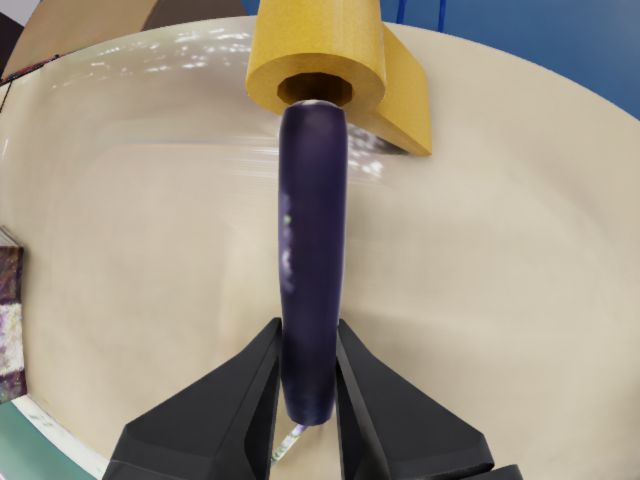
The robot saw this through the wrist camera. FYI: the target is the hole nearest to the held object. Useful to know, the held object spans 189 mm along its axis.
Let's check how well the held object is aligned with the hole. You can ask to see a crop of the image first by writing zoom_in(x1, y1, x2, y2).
zoom_in(140, 0, 510, 370)
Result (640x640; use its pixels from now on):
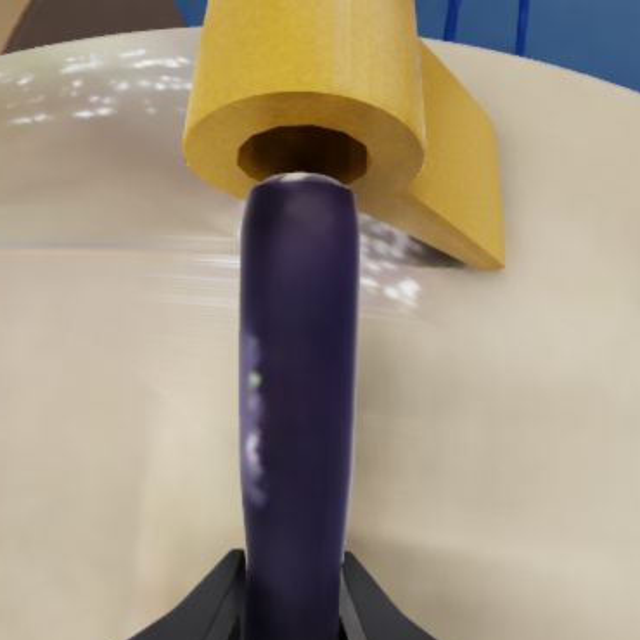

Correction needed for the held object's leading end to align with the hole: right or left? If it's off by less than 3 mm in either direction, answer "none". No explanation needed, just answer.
none

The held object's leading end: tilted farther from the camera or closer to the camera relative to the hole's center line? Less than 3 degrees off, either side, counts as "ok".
closer

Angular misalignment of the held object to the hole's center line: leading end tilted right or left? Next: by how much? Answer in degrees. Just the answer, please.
left, 1 degree

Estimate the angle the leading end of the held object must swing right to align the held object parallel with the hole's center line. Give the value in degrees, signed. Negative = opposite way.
+1

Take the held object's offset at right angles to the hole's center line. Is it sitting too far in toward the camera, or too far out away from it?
Too far out away from it

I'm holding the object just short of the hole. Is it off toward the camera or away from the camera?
It's off away from the camera.

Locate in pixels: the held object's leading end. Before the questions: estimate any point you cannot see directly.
(302, 181)

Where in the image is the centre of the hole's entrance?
(303, 161)

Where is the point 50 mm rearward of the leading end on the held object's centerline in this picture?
(294, 443)

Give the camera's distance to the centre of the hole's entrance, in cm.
9.6 cm

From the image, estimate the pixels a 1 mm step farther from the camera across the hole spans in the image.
2.6

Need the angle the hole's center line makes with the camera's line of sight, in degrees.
60 degrees

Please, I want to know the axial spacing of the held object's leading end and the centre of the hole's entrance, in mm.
2.2 mm

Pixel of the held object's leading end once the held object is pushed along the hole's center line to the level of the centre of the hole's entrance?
(302, 171)

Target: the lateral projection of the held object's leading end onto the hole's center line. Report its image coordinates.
(303, 171)

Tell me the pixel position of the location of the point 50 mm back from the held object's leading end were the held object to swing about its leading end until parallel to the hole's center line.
(291, 453)

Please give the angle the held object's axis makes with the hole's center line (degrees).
13 degrees
